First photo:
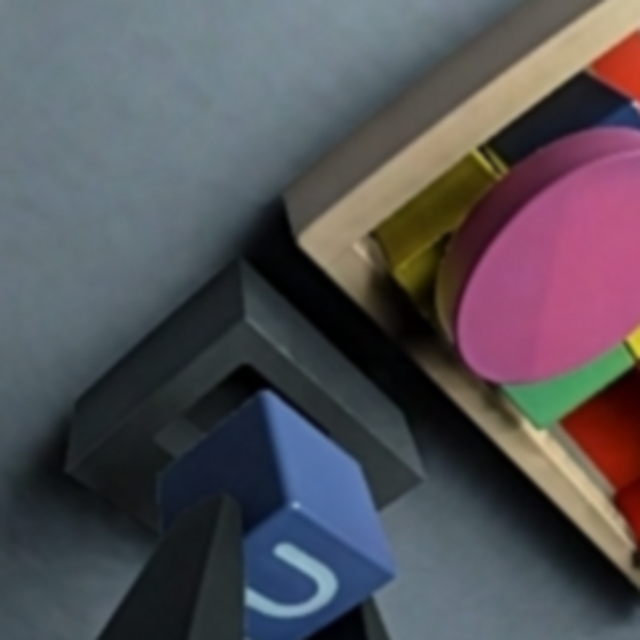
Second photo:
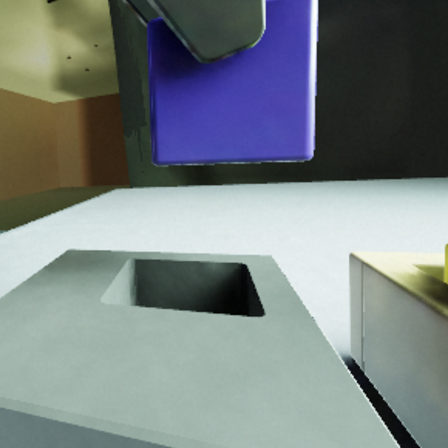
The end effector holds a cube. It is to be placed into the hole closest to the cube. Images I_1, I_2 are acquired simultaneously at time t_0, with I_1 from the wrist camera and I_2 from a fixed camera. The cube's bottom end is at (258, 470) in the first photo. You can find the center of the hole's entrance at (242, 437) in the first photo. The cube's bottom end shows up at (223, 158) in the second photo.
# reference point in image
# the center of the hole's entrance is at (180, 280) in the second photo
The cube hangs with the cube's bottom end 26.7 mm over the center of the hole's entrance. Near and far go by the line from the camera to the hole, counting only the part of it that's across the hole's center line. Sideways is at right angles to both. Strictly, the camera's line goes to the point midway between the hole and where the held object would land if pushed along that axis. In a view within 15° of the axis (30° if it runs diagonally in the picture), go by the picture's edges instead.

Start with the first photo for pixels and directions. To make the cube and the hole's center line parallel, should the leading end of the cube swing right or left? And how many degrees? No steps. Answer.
Right, 3°
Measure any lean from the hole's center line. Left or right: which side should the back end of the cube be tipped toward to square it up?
Left
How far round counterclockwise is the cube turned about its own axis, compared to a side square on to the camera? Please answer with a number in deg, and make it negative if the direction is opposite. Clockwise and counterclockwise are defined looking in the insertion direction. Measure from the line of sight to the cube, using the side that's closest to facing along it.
+34
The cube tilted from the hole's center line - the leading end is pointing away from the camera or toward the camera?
Toward
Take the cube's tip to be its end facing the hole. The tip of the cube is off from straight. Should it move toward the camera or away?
away
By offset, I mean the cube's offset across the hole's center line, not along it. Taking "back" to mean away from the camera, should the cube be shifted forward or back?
back
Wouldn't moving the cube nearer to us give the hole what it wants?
No
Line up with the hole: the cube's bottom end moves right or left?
Left
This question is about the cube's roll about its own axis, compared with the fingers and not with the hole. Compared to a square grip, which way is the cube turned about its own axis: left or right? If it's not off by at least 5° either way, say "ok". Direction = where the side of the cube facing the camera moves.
ok
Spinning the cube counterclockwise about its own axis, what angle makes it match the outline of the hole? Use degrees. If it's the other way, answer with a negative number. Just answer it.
0
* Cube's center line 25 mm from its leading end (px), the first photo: (281, 569)
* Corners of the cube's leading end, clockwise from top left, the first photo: (151, 476), (264, 383), (362, 463), (255, 542)
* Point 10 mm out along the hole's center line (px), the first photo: (246, 466)
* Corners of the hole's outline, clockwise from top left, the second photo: (128, 258), (246, 263), (267, 318), (97, 302)
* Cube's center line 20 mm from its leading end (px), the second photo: (222, 70)
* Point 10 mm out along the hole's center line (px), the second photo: (178, 237)
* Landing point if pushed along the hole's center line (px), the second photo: (227, 270)
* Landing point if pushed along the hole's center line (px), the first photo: (248, 389)
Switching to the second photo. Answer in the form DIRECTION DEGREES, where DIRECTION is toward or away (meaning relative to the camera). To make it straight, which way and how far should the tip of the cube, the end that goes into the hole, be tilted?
toward 3
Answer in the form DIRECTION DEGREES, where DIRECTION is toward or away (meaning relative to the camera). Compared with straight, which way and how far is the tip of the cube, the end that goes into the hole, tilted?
away 3
